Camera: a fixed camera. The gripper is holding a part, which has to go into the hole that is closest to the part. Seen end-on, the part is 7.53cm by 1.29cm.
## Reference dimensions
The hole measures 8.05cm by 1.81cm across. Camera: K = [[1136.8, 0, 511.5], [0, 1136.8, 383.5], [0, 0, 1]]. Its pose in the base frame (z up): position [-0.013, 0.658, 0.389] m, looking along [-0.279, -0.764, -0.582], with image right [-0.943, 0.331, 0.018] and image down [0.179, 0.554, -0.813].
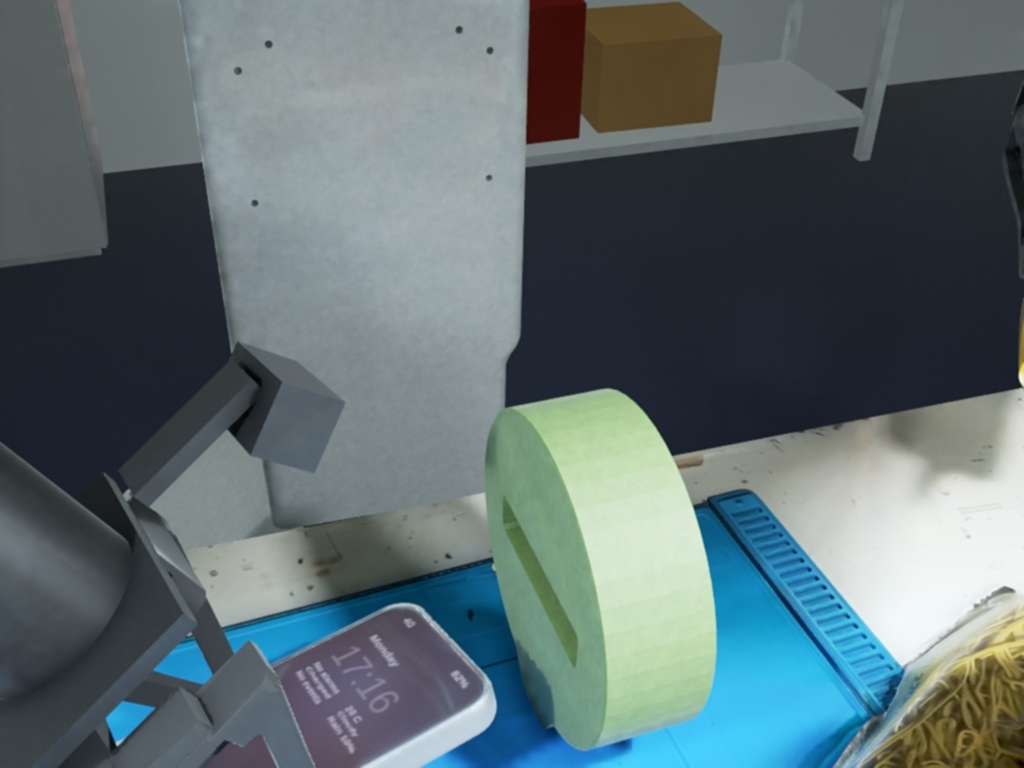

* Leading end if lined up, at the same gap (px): (450, 597)
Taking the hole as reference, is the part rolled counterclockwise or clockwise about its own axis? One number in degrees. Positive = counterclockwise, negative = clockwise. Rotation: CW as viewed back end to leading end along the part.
+12.5
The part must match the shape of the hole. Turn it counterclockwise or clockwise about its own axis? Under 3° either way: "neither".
Clockwise
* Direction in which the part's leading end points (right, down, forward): [0.85, -0.37, 0.39]
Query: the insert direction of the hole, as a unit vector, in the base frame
[-1.00, 0.00, 0.00]
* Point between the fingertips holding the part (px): (275, 760)
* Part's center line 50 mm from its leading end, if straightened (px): (325, 685)
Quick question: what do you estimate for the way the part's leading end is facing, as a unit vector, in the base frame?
[-0.97, -0.22, 0.09]
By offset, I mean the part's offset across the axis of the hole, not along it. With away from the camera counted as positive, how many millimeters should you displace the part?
-9.8 mm
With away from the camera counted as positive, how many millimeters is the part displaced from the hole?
9.8 mm
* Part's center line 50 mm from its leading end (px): (337, 715)
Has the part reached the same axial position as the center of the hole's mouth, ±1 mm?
No
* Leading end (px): (457, 651)
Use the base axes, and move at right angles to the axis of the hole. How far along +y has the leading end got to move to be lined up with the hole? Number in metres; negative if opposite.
-0.0082
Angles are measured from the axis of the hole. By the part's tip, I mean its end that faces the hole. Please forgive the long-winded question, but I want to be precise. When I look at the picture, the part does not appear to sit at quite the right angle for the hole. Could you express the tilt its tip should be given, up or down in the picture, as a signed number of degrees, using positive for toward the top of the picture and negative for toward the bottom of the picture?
-13.0°
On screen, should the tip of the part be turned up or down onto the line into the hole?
down
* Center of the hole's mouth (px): (537, 576)
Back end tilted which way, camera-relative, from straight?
Toward the camera.
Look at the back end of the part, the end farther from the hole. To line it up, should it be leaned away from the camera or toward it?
Away
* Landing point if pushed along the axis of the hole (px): (543, 629)
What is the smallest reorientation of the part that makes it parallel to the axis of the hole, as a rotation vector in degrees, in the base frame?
[0, -5, -13]
